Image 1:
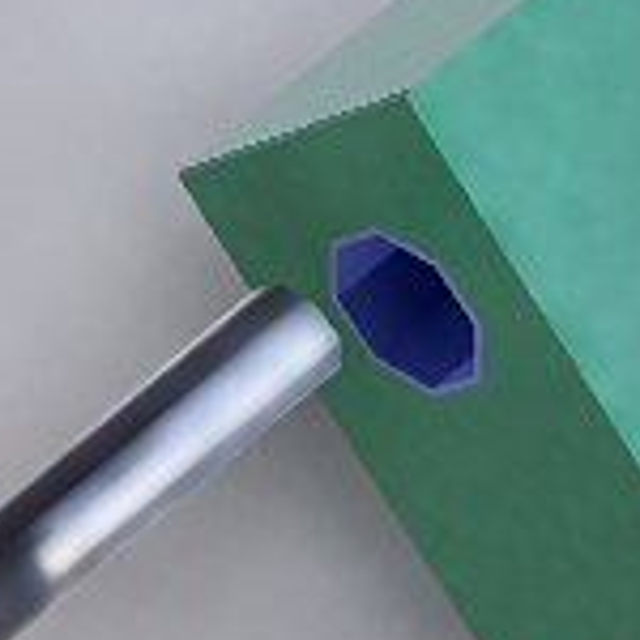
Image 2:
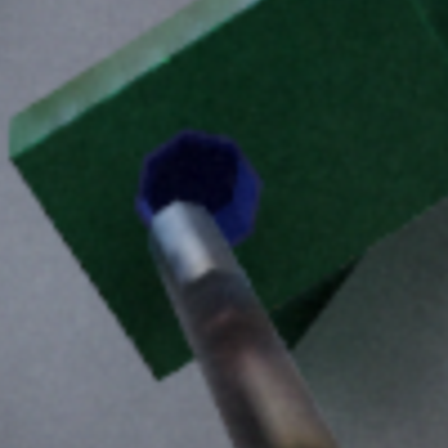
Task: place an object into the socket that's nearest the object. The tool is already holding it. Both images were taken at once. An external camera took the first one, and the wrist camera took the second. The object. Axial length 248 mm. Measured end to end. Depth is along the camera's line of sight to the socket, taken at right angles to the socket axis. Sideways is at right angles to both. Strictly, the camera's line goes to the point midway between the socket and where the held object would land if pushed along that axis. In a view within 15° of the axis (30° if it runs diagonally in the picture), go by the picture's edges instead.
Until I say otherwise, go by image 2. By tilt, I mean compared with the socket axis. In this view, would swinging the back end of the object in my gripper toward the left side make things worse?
No
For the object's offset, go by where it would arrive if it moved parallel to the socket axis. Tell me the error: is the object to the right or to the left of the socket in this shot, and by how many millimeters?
To the left, 2 millimeters
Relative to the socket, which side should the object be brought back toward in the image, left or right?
Right
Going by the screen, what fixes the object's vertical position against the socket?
Bring it higher
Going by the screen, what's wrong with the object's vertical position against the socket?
It's low
